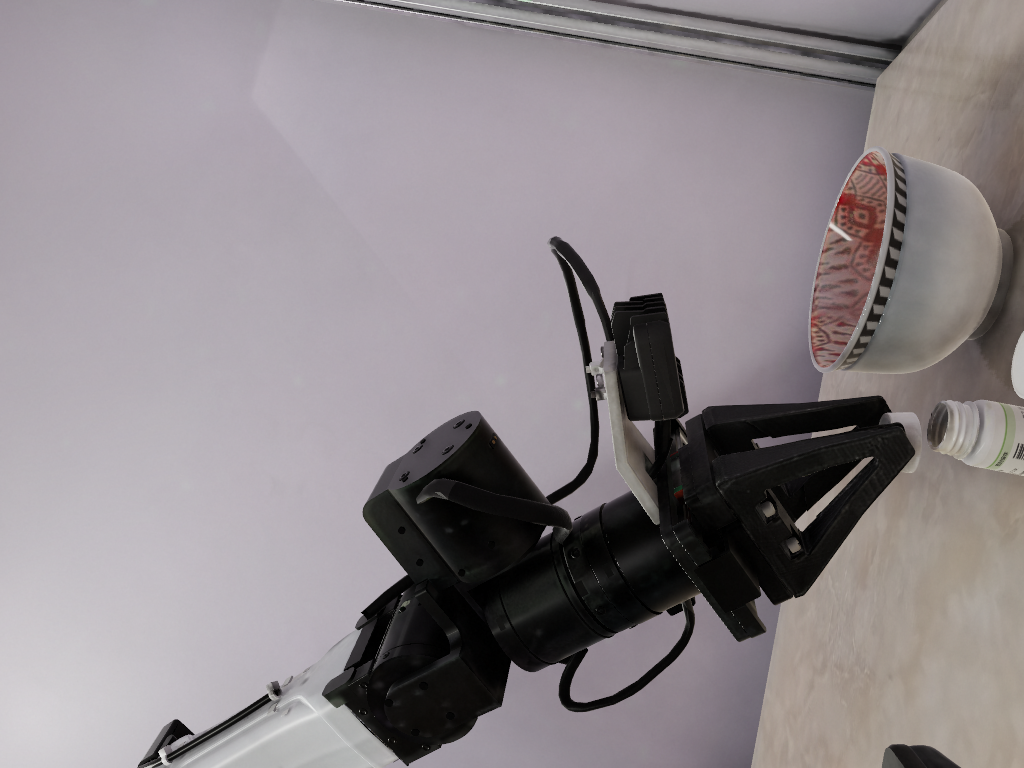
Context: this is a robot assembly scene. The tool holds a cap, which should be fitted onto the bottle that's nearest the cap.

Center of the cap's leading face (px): [912, 442]
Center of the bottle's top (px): [937, 425]
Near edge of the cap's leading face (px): [922, 445]
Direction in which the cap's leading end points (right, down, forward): [0.99, 0.03, -0.12]
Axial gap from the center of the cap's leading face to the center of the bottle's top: 0.94 cm
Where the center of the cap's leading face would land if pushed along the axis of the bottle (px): [933, 446]
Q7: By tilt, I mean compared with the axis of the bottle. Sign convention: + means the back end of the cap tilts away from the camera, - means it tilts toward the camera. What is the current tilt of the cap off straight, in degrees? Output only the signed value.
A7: +3
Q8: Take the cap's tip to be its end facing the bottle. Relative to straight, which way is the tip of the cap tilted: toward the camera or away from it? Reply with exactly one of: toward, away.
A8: toward
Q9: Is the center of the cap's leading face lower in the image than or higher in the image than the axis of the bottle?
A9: Lower
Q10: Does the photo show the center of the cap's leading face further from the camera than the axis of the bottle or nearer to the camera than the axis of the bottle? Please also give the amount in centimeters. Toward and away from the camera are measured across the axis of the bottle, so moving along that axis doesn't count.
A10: Nearer, 0.07 cm
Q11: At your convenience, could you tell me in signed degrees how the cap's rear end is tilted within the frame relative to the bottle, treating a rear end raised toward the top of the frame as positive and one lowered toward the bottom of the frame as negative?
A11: -9°
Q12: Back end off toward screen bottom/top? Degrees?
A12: Toward screen bottom, 9°
